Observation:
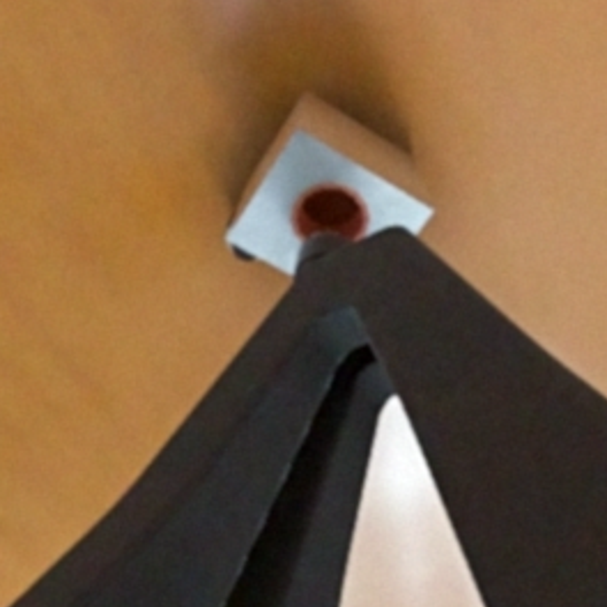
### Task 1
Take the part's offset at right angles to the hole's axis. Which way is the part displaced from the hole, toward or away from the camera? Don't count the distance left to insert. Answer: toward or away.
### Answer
away
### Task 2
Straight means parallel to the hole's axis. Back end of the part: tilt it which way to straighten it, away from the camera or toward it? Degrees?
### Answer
Toward the camera, 8°
